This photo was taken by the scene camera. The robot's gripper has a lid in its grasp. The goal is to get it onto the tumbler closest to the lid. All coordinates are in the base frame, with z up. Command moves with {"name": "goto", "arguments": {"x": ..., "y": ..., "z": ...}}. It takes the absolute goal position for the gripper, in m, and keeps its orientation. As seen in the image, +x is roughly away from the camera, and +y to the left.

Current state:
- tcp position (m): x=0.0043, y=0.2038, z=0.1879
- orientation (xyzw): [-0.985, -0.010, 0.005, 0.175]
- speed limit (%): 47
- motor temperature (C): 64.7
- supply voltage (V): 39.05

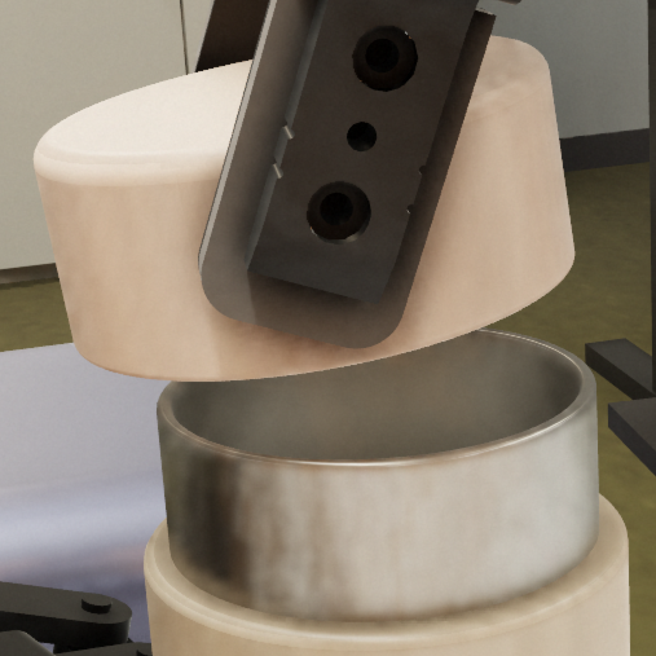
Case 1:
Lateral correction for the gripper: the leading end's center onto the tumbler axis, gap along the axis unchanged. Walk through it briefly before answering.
Now at x=0.0043, y=0.2038, z=0.1879
Move by x=0.0001, y=-0.0059, z=0.0000
x: 0.0043 + 0.0001 = 0.0044
y: 0.2038 - 0.0059 = 0.1979
z: 0.1879 + 0.0000 = 0.1879
Answer: {"name": "goto", "arguments": {"x": 0.0044, "y": 0.1979, "z": 0.1879}}

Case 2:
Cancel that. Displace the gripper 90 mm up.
{"name": "goto", "arguments": {"x": 0.0043, "y": 0.2038, "z": 0.2779}}
